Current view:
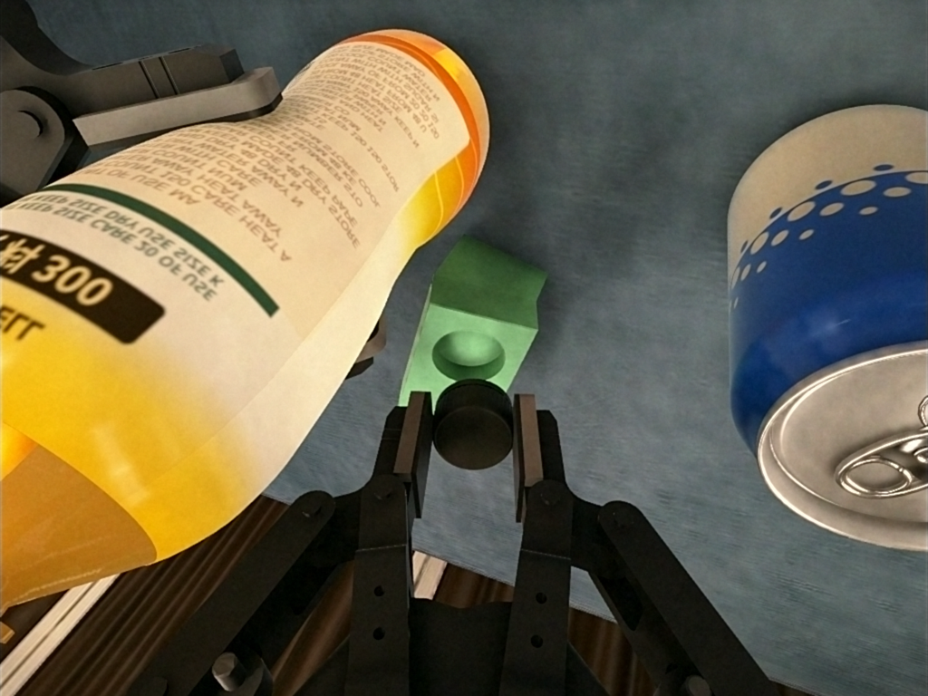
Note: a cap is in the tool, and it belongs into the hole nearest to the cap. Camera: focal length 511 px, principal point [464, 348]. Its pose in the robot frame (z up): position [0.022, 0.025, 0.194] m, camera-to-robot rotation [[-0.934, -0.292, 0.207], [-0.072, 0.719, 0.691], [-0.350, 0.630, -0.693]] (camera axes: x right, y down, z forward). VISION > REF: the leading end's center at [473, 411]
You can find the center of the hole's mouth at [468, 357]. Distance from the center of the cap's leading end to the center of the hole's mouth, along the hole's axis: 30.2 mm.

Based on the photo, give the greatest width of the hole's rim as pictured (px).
74 px
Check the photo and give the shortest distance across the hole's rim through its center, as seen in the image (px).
53 px
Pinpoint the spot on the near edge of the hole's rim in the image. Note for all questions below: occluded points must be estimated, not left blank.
[469, 329]
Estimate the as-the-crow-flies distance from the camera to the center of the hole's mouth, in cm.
21.4 cm
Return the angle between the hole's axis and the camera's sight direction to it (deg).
44 deg
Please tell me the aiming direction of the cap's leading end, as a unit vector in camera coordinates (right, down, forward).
[0.02, -0.47, 0.88]
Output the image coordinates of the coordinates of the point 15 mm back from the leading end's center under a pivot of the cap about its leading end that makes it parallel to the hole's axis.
[472, 444]
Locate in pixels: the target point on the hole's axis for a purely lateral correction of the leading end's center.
[464, 413]
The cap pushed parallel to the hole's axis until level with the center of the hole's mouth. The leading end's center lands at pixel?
[476, 354]
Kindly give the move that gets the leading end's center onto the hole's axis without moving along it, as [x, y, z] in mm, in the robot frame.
[3.1, 1.9, 1.0]
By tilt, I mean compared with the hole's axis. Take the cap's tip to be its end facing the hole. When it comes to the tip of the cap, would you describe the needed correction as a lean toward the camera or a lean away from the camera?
Toward
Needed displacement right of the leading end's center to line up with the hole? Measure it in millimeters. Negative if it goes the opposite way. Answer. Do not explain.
-3.3
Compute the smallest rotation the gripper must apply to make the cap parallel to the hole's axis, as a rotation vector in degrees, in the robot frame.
[-14, 1, -4]
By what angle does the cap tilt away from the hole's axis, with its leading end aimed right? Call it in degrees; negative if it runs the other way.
-1
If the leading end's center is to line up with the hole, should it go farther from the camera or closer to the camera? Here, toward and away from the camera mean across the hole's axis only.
Farther
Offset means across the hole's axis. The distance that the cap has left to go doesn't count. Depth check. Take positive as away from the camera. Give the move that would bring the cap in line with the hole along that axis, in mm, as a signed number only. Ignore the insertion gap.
+1.7
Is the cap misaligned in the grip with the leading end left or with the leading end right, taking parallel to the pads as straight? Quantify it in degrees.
Left, 2 deg
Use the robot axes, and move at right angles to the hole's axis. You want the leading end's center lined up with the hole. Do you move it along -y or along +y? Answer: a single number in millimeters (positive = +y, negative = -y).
1.9
